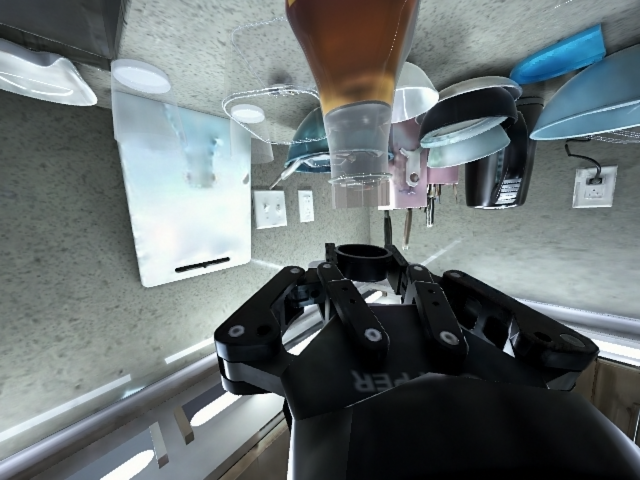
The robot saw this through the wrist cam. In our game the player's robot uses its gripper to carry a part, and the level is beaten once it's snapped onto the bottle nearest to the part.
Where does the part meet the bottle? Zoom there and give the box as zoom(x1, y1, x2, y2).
zoom(290, 170, 400, 280)
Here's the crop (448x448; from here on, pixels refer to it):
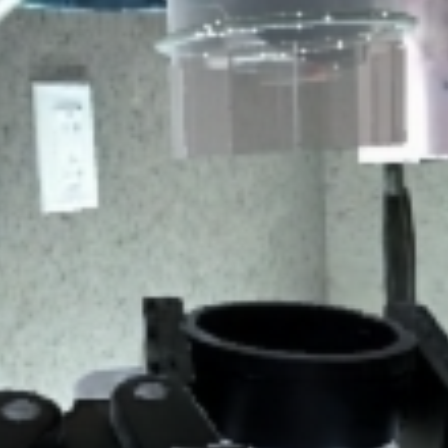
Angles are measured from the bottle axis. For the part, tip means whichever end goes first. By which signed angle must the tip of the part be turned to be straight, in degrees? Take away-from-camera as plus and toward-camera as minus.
+2.4°
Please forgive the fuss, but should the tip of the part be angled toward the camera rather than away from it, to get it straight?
No
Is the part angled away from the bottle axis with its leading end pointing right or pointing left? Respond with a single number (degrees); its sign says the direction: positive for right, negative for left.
5.3
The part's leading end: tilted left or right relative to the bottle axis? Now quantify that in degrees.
Right, 5.3°
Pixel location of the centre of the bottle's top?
(288, 151)
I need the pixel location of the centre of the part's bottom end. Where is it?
(295, 325)
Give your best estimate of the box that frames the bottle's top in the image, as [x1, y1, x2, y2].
[175, 144, 406, 158]
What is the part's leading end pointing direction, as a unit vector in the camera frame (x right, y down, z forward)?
[0.02, -0.98, -0.21]
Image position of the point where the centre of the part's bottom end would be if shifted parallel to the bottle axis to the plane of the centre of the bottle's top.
(289, 150)
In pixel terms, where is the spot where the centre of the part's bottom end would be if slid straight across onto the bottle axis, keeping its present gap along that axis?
(294, 344)
